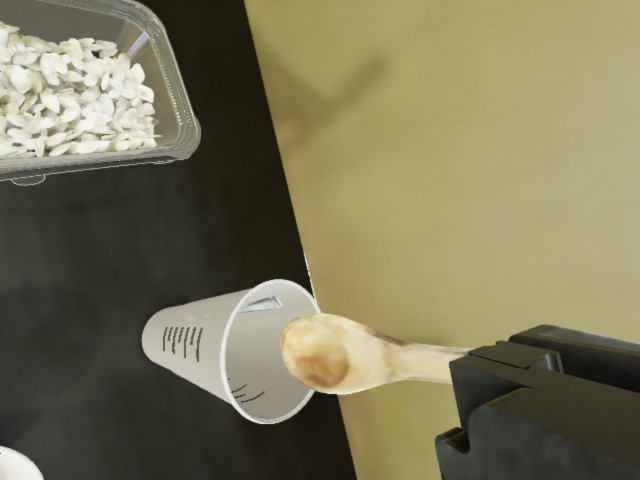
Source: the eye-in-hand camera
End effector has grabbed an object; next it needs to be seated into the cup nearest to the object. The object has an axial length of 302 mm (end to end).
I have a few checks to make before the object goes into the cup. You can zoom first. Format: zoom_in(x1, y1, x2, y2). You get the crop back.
zoom_in(110, 90, 500, 480)
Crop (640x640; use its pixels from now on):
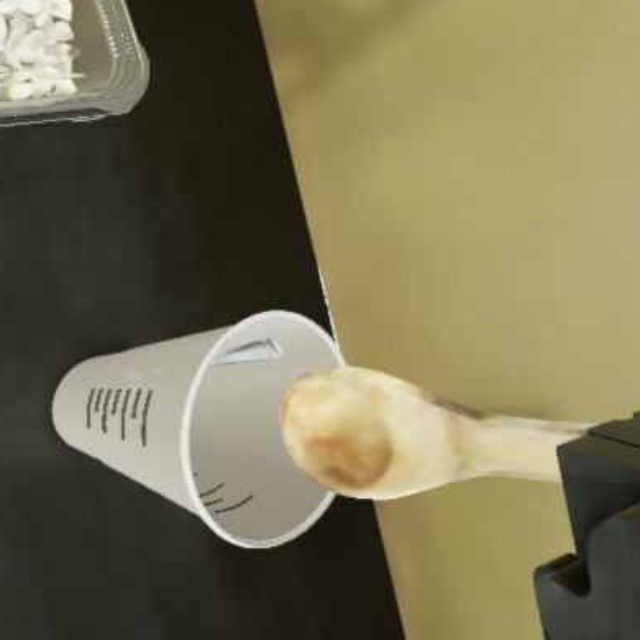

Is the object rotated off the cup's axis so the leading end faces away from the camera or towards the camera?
away

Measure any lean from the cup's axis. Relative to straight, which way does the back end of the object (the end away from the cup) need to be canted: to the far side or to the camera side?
Far side

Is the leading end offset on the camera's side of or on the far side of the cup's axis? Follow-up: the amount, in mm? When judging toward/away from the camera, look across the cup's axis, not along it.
7.6 mm to the camera's side

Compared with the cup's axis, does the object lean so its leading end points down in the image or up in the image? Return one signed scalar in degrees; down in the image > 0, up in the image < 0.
0

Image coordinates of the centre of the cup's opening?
(282,423)

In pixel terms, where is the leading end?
(286,427)

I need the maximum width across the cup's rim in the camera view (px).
228

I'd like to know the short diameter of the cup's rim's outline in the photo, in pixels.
161

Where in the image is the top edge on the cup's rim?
(297,318)

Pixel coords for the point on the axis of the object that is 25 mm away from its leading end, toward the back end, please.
(322,431)

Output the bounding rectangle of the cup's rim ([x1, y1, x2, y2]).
[188, 315, 352, 542]

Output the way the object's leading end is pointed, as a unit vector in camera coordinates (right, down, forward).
[-0.63, 0.17, 0.76]

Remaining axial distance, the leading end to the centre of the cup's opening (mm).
11.2 mm

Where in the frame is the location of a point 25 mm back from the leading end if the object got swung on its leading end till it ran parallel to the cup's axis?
(330,432)

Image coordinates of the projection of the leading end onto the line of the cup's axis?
(300,425)

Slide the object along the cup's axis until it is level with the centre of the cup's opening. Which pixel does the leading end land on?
(268,424)
